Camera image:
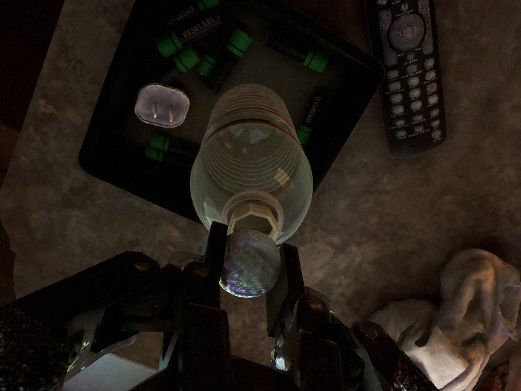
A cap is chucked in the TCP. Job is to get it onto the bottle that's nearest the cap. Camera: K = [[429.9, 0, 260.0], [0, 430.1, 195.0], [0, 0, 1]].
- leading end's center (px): (248, 257)
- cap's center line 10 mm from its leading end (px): (247, 271)
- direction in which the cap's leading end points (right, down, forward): [-0.01, -0.42, 0.91]
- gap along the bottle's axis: 5.1 mm
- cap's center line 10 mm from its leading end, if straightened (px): (248, 271)
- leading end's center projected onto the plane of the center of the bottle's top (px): (248, 251)
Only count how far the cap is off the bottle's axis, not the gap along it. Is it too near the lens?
No
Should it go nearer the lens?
Yes
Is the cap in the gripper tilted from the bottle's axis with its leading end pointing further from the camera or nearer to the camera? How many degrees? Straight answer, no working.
0°
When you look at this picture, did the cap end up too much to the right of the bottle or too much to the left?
left
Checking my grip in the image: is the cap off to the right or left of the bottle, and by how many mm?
Left, 2.2 mm
